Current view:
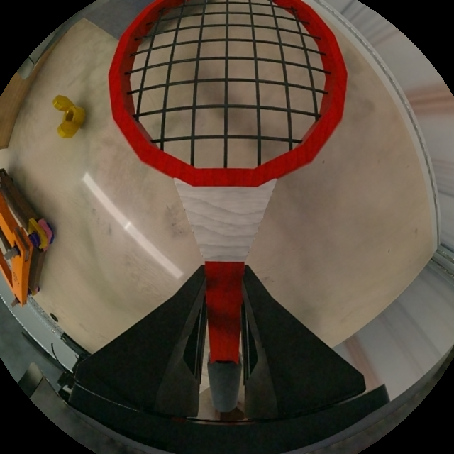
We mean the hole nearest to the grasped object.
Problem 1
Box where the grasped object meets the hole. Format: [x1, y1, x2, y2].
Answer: [190, 350, 290, 450]
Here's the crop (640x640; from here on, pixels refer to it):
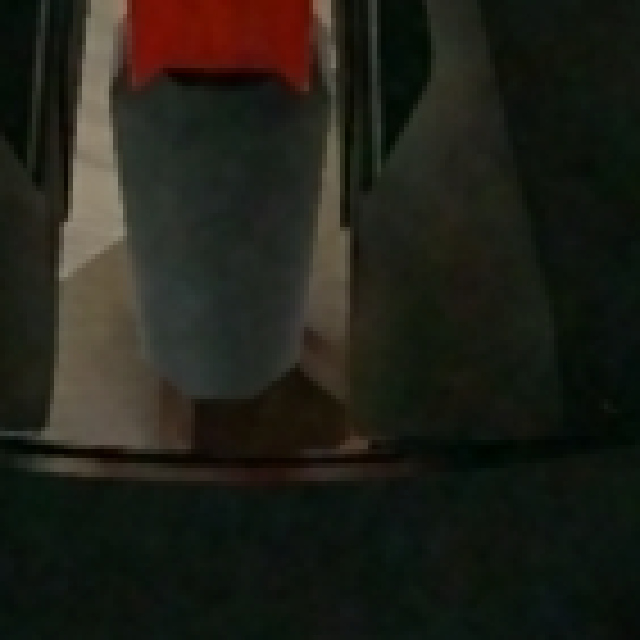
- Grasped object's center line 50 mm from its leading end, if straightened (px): [196, 250]
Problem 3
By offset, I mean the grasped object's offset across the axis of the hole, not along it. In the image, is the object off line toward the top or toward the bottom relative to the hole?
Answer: Toward the top
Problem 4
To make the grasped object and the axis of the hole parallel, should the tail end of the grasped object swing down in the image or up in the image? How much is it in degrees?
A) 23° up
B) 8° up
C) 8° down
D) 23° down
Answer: C
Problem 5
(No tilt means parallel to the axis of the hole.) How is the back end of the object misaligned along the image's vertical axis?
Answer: Tilted up
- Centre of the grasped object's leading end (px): [221, 337]
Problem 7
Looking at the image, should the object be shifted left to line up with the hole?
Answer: No
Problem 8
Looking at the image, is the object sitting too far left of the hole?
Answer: Yes
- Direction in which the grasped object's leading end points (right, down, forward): [-0.01, 0.98, 0.21]
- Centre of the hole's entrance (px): [264, 411]
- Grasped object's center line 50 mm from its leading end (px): [221, 205]
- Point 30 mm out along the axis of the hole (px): [256, 376]
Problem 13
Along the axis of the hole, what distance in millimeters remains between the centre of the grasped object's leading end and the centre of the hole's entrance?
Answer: Unclear when looking along the axis: roughly 0 to 16 mm. A look from the side would settle it.
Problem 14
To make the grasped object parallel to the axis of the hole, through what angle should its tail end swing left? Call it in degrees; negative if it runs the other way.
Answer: 3
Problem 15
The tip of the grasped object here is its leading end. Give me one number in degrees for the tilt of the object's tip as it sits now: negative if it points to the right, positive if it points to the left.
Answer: +3°
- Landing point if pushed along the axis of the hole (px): [223, 344]
